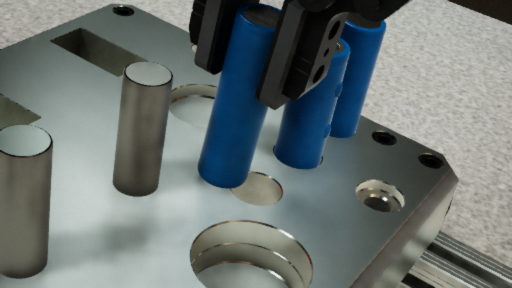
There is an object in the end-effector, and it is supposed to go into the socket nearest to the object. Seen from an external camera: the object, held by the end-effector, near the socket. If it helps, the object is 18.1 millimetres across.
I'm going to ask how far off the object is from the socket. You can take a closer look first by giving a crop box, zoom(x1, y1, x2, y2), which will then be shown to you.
zoom(70, 0, 330, 260)
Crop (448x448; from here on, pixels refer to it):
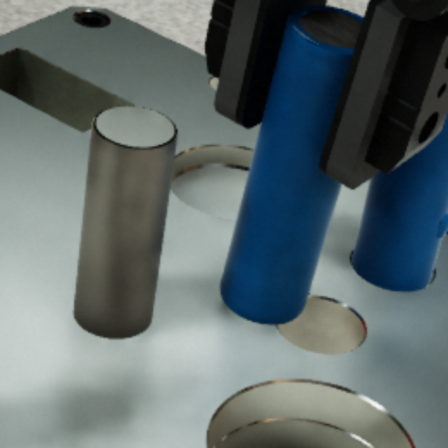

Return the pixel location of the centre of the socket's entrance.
(320, 324)

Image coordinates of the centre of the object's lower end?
(261, 297)

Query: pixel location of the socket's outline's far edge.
(325, 298)

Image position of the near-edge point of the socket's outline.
(315, 352)

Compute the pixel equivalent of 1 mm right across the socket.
4.9

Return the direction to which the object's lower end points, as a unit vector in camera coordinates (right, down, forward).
[-0.24, 0.79, 0.57]

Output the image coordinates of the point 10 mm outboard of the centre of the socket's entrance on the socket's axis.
(329, 285)

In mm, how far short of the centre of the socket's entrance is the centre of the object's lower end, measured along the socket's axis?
2.0 mm

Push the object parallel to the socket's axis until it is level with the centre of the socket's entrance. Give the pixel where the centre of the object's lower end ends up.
(260, 305)

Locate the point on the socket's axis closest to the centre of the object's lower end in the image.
(322, 316)

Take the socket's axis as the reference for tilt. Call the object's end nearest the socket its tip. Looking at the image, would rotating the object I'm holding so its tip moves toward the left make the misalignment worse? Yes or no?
Yes

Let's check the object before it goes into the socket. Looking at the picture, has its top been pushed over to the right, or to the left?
Right
